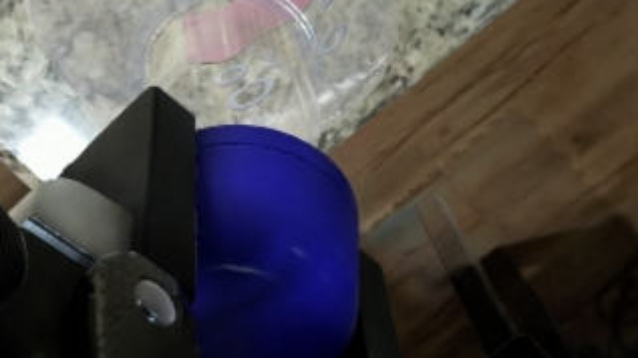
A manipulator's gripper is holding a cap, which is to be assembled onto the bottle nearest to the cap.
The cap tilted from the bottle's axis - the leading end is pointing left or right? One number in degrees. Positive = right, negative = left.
+10.4
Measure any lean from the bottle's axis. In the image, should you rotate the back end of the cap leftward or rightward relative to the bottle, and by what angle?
Rightward, 10.4°
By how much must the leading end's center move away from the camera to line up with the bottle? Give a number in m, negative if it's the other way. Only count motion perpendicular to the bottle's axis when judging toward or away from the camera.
-0.0076
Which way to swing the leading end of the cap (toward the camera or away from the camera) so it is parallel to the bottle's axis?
Away
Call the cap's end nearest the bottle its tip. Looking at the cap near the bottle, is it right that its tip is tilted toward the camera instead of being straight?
Yes
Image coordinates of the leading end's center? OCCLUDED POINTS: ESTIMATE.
[242, 214]
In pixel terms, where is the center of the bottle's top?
[233, 126]
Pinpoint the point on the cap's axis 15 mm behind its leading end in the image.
[234, 297]
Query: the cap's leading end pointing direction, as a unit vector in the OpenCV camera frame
[0.11, -0.54, 0.83]
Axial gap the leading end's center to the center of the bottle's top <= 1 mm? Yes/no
No
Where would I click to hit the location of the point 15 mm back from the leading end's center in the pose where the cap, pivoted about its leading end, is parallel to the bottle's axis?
[253, 275]
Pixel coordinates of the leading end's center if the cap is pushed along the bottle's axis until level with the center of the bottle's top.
[235, 174]
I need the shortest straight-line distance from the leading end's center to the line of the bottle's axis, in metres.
0.0077
